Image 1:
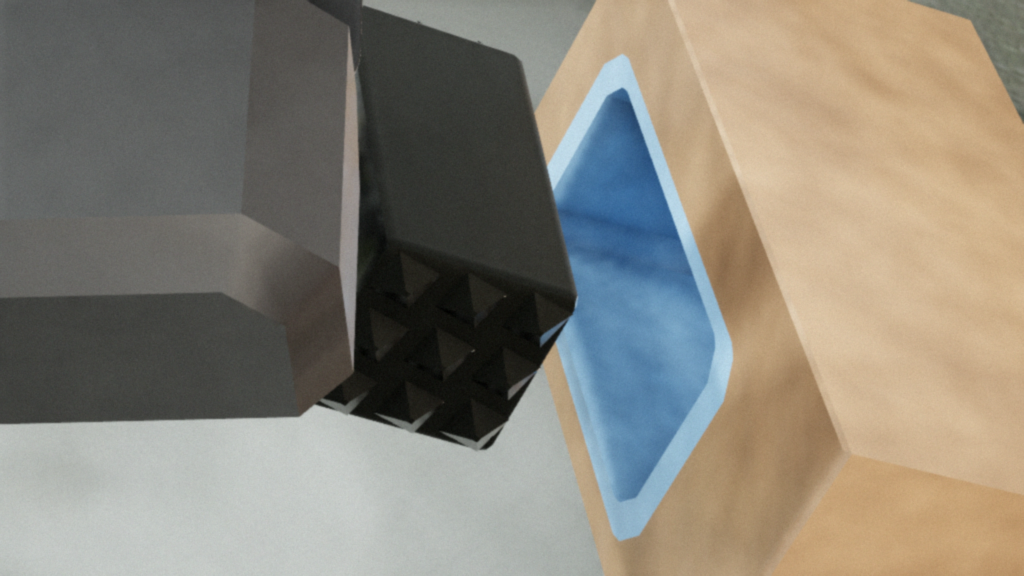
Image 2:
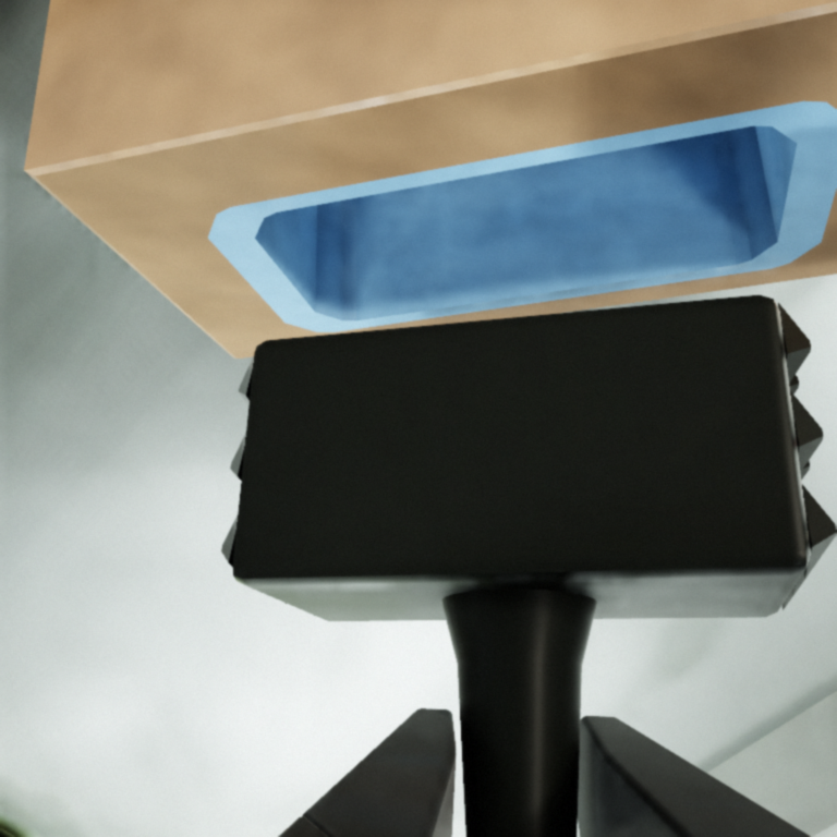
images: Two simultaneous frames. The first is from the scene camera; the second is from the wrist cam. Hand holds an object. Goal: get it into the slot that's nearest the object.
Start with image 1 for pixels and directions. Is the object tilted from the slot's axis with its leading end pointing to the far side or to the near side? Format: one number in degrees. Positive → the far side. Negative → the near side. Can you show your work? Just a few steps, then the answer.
Leading end at [508, 249]
20 mm back along its center line: [383, 211]
If it were straight, that would be at [383, 216]
The difference has a component of 1.8 px to the far side
At about 2.52 px/mm, that's 1.8 / 2.52 = 0.7 mm
Its back end leans asin(0.7 / 20) = 2° that way, so its leading end points to the near side
So: -2

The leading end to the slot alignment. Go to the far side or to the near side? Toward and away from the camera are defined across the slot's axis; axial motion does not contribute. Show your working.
Image 1: leading end at [508, 249], slot at [620, 288]
Image 2: leading end at [516, 365], slot at [520, 240]
Let g be the gap along the axis, d the offset away from image 1's camera, and s the offset downward in image 1
s ≈ -1.4 mm
In image 1 it looks 17.2 mm out along the axis: 0.9 g + 0.43 d = 17.2
In image 2 it looks -1.8 mm across the axis (right is positive): -0.76 d + 0.65 s = -1.8
Solving: g = 18.6 mm, d = 1.2 mm
So: Near side

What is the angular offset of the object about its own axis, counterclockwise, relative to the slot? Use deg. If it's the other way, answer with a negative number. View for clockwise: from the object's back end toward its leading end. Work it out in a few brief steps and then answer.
Across its leading end, its midline runs from [465, 323] to [553, 172]
Matched to the slot, that would run from [465, 323] to [553, 171]
So it's rolled about 0°
So: 0

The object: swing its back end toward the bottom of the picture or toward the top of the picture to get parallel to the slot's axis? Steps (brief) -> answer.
Leading end at [508, 249]
20 mm back along its center line: [383, 211]
If it were straight, that would be at [383, 216]
The difference has a component of 5.7 px toward the top of the picture
At about 7.01 px/mm, that's 5.7 / 7.01 = 0.8 mm
Its back end leans asin(0.8 / 20) = 2° that way, so its leading end points toward the bottom of the picture
So: Down
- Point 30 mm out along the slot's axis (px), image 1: [437, 241]
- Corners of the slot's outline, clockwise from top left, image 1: [620, 71], [723, 358], [621, 521], [532, 227]
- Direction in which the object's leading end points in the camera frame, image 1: [0.89, 0.27, 0.37]
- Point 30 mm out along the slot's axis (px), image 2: [536, 451]
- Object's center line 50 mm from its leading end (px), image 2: [520, 789]
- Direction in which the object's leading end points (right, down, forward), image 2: [0.03, -0.93, 0.36]
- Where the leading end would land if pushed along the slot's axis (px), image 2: [507, 240]
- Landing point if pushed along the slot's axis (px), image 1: [620, 277]
